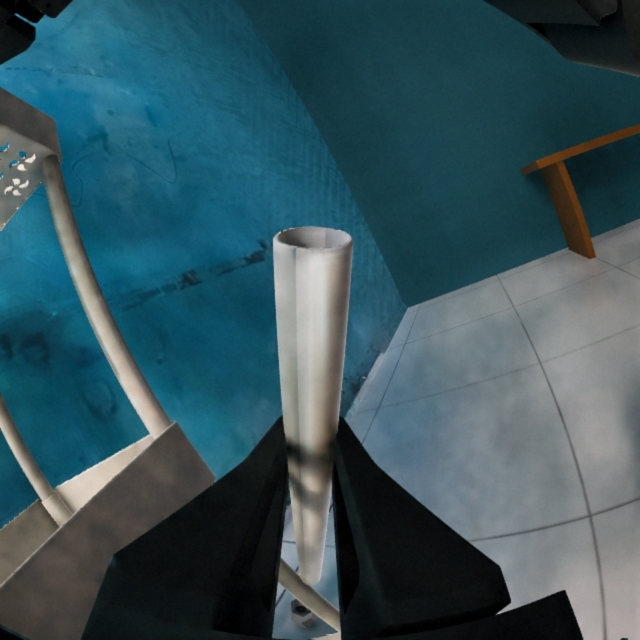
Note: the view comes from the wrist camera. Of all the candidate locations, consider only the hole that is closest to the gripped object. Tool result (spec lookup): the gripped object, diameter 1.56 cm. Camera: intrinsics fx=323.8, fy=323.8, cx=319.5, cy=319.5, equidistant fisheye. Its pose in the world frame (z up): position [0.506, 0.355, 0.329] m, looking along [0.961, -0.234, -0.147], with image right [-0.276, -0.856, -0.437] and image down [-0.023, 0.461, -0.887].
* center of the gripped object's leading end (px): [310, 576]
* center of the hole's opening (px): [301, 606]
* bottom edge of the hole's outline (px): [301, 613]
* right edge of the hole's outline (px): [309, 606]
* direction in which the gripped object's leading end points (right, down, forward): [-0.02, 0.85, 0.53]
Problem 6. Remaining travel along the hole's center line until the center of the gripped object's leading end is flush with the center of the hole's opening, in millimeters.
Hard to tell when looking along the axis: roughly 121 to 163 mm. A side view would help.
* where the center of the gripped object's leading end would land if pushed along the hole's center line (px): [301, 613]
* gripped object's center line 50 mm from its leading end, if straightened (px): [315, 553]
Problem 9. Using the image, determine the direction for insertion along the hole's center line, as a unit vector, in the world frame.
[0.42, 0.39, -0.82]
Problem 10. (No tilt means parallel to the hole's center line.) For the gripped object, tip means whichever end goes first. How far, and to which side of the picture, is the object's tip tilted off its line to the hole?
4° to the right
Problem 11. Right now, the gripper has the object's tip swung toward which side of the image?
Right
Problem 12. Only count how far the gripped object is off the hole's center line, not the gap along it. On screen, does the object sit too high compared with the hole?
No
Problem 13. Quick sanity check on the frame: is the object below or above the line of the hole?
Below
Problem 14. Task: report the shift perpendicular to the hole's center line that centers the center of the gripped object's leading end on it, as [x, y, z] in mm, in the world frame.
[7.9, -3.8, 2.2]
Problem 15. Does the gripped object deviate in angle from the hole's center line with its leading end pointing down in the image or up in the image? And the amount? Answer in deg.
up, 6°
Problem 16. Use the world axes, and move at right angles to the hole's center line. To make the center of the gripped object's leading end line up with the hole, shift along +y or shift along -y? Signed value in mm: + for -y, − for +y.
3.8
